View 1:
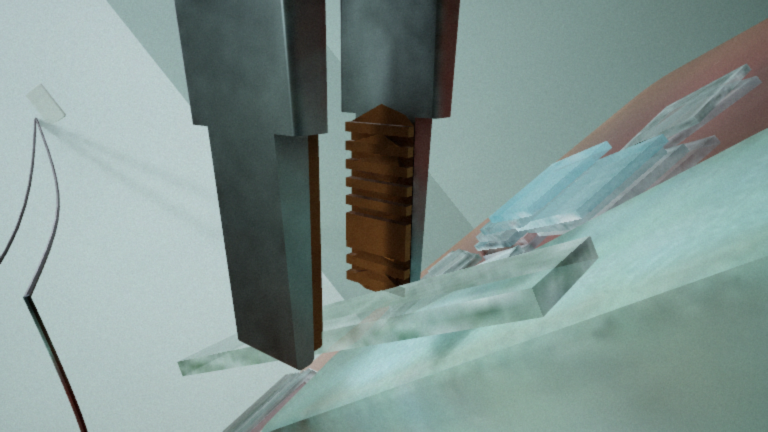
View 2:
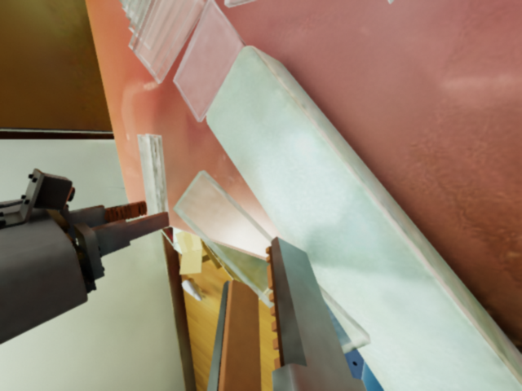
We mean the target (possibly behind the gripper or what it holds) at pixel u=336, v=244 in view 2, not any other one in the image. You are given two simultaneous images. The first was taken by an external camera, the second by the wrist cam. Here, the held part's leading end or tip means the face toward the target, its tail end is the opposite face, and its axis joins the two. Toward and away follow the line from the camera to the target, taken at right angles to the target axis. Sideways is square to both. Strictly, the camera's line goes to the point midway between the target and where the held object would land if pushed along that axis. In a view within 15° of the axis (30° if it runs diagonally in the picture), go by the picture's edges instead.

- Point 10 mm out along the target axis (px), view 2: [328, 255]
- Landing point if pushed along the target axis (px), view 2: [283, 249]
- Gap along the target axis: 16.1 mm
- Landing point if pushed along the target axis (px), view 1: [395, 391]
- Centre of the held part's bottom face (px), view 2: [265, 265]
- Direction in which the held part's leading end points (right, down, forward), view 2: [0.32, -0.27, 0.91]

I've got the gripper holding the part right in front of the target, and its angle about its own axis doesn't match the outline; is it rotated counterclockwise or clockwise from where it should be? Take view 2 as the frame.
It's rotated 6° counterclockwise from where it should be.

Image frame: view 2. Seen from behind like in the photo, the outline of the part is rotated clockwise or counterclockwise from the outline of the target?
counterclockwise

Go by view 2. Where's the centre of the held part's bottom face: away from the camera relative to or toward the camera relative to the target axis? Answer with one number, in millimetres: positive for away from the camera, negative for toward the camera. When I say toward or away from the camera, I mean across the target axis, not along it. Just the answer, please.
23.0

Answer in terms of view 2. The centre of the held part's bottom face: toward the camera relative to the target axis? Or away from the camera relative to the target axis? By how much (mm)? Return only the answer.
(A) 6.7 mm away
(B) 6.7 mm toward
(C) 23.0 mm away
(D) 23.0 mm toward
C

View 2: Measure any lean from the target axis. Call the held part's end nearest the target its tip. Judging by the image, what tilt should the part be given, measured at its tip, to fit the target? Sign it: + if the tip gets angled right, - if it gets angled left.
15°

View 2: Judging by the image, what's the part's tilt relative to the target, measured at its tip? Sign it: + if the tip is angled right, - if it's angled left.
-15°
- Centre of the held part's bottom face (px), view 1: [346, 329]
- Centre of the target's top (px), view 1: [478, 305]

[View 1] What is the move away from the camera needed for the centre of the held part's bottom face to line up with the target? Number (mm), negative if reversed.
10.2
